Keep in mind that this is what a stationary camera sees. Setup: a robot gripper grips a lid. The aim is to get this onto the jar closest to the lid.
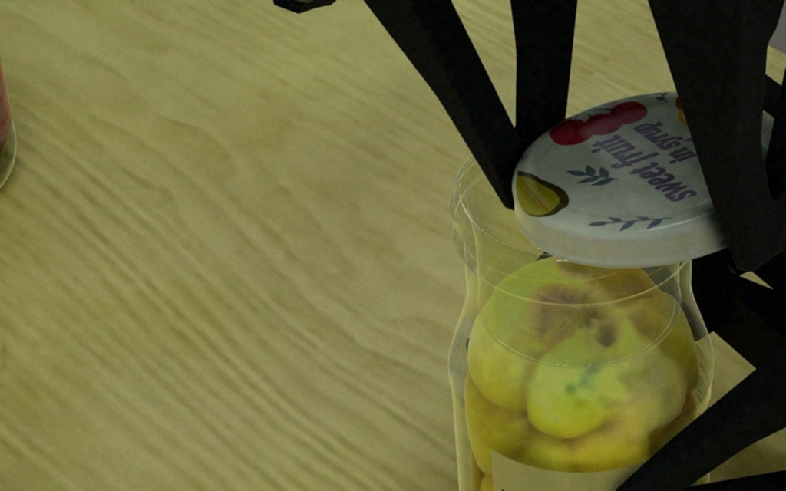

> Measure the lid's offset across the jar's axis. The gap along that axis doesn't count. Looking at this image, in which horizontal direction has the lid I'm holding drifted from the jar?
To the right.
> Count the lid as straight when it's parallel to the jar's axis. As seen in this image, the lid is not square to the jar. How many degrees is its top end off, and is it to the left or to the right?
8.0 degrees, to the left
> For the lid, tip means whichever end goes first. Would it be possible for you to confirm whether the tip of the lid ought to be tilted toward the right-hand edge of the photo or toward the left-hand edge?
It ought to be tilted toward the left-hand edge.
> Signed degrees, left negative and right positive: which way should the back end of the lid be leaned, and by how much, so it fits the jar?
+8.0°
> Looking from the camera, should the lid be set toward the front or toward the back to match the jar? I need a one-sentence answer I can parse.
It should be set toward the back.
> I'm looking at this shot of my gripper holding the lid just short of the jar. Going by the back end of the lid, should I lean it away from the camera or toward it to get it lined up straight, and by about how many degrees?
Toward the camera, 5.8°
